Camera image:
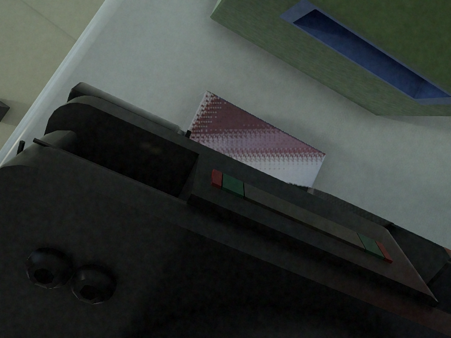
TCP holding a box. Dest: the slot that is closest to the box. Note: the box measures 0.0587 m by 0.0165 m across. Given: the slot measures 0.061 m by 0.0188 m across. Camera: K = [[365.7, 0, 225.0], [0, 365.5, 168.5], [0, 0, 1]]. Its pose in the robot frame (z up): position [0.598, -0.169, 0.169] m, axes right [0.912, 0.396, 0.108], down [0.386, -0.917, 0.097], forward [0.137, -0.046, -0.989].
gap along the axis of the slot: 3.62 cm
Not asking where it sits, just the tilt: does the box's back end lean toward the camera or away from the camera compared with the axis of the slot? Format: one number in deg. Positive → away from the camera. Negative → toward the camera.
-6
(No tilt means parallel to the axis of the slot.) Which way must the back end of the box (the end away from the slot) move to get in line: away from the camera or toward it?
Away from the camera
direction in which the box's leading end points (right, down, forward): [0.41, -0.91, 0.06]
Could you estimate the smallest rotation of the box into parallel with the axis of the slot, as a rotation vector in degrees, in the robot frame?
[6, 0, -1]
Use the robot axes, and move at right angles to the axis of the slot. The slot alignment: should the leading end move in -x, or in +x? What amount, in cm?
+x, 2.12 cm
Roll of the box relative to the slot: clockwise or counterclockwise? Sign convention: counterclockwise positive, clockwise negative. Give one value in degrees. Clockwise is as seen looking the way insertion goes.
-1
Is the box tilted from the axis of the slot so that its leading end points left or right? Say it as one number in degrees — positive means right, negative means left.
-2
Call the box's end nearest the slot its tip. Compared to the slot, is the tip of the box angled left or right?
Left.
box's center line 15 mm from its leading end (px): (248, 156)
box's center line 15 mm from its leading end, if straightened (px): (247, 156)
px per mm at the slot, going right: 2.8
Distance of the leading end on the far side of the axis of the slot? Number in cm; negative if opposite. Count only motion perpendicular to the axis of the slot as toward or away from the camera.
1.89
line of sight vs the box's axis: 78 degrees
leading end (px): (262, 124)
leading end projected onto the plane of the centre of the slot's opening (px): (299, 48)
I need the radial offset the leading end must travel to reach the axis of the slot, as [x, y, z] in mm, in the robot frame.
[21.2, -0.9, 25.3]
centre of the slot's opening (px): (371, 59)
